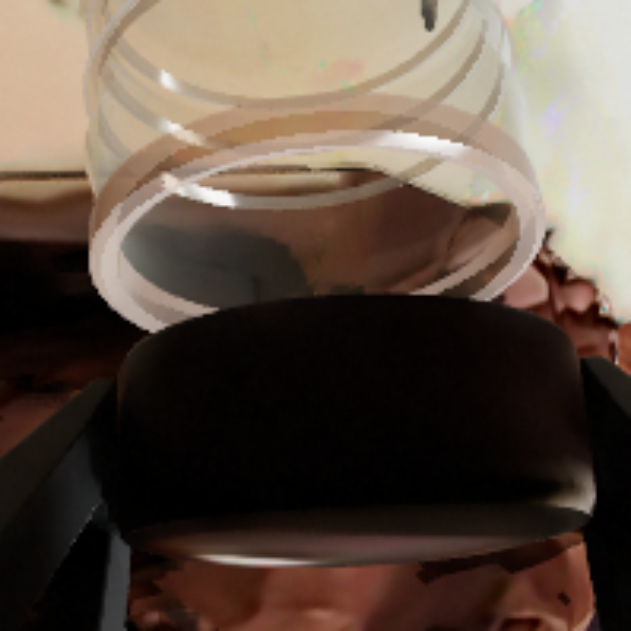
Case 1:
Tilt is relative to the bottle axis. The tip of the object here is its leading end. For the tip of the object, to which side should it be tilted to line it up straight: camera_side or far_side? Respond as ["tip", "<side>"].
["tip", "far_side"]

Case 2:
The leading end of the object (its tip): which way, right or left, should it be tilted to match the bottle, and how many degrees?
Left, 4°

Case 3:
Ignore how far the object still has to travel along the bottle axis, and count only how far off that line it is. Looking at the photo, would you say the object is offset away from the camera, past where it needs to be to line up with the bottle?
Yes

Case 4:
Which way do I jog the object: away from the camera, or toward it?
toward

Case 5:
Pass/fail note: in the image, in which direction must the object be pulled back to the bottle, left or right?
Left
